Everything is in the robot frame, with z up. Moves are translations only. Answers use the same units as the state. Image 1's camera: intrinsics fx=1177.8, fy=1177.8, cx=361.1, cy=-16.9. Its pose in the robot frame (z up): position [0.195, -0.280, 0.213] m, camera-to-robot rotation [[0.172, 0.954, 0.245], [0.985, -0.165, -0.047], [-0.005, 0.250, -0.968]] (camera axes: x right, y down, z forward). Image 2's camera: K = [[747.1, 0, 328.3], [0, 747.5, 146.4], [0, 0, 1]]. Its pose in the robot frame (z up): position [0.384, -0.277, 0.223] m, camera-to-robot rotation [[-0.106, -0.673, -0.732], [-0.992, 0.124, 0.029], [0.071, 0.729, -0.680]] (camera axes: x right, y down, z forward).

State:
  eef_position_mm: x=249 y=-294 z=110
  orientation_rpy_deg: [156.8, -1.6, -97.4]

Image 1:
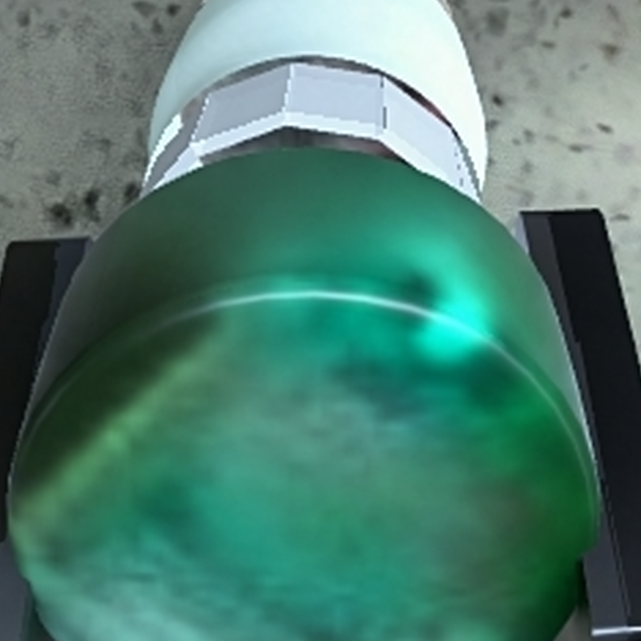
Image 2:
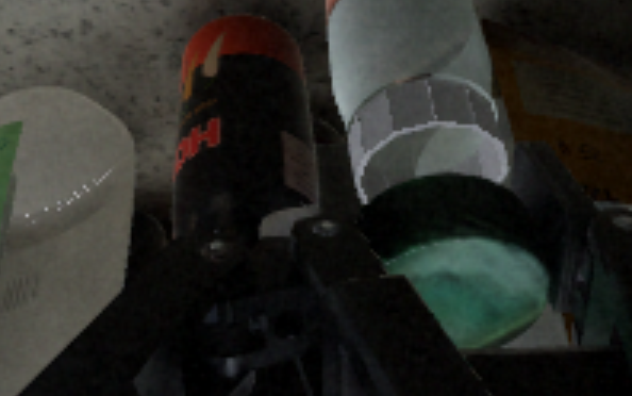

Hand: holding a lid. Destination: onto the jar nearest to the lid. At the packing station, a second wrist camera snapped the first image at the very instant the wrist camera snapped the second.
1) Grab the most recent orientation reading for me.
[156.8, -1.6, -97.4]
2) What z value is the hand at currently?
110
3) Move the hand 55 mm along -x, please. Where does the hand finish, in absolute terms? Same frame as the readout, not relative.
x=194 y=-294 z=110
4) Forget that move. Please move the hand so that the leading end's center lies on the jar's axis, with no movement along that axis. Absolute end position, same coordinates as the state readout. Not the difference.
x=251 y=-296 z=110
